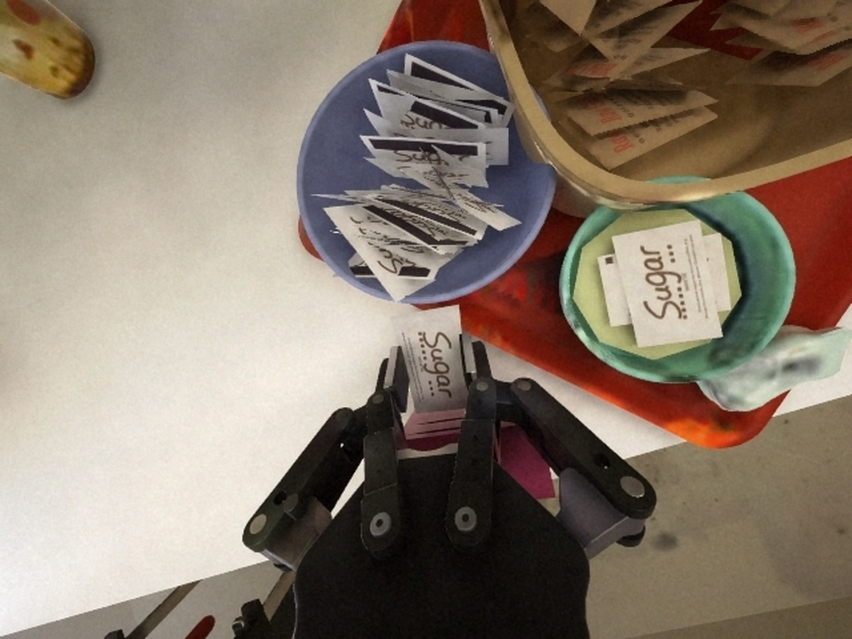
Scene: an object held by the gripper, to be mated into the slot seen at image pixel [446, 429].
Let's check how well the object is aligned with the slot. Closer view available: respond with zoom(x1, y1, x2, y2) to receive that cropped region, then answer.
zoom(310, 270, 530, 490)
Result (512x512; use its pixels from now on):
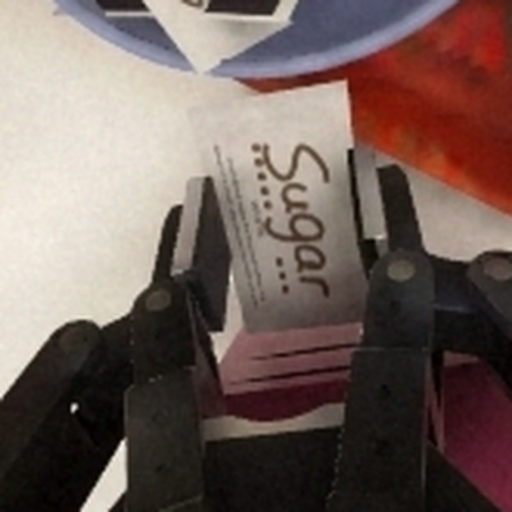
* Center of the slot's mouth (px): (318, 371)
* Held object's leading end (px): (307, 328)
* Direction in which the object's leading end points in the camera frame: [0.18, 0.98, 0.11]
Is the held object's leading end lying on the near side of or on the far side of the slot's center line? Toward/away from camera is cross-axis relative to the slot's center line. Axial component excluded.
Far side
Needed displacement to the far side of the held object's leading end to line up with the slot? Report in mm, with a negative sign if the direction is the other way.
-22.8
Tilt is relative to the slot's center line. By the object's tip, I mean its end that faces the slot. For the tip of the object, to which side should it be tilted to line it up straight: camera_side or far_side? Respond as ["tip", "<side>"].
["tip", "camera_side"]
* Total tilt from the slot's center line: 7°
